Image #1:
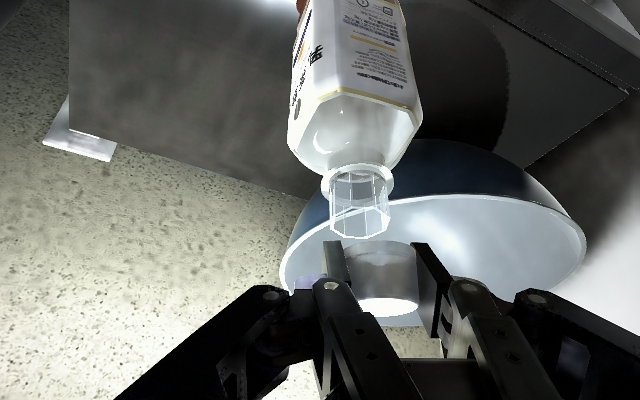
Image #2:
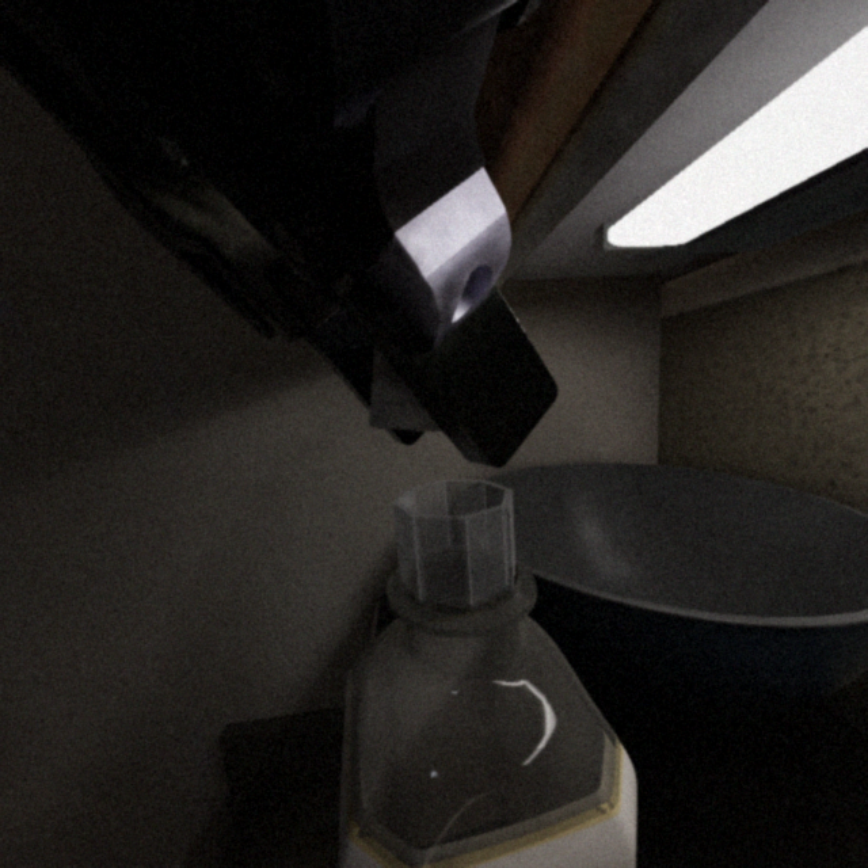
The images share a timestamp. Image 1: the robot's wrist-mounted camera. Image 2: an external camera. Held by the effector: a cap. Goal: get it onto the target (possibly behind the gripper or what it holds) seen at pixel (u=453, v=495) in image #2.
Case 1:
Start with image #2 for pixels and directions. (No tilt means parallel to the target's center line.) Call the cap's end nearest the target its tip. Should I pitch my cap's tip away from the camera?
Yes.
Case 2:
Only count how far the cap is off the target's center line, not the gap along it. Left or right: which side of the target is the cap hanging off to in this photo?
left
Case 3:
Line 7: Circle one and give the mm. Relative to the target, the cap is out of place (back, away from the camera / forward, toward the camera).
Back, away from the camera, 5.8 mm
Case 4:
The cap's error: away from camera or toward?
Away from the camera.
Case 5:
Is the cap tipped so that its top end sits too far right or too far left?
right
